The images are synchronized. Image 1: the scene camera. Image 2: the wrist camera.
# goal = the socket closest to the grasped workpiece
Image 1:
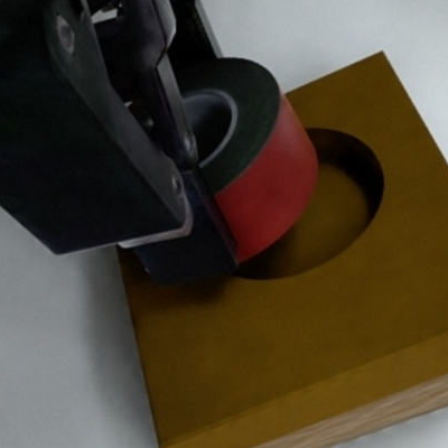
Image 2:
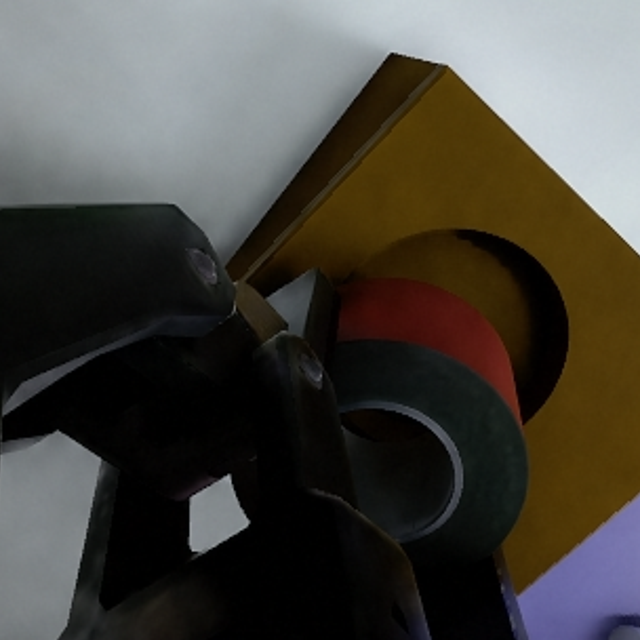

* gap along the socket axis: 6 mm
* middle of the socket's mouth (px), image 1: (284, 199)
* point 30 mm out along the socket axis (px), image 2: (466, 427)
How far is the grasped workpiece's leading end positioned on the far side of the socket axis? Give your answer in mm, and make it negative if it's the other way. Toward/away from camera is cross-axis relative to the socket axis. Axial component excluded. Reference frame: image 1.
+5
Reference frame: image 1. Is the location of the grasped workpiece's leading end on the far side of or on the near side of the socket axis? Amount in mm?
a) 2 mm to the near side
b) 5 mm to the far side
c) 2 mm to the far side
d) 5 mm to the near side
b
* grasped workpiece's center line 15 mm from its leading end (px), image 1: (202, 158)
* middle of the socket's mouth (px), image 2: (445, 347)
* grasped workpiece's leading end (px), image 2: (387, 389)
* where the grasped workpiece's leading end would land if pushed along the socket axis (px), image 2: (386, 376)
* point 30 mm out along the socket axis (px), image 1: (251, 120)
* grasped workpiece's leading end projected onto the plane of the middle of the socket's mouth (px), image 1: (234, 208)
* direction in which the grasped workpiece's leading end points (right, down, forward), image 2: [0.09, -0.32, 0.94]
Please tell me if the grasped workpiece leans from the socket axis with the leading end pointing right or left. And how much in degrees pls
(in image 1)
right, 6 degrees
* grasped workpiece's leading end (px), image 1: (227, 194)
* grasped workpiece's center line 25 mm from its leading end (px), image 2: (376, 473)
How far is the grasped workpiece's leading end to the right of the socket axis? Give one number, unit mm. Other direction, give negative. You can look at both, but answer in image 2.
-13
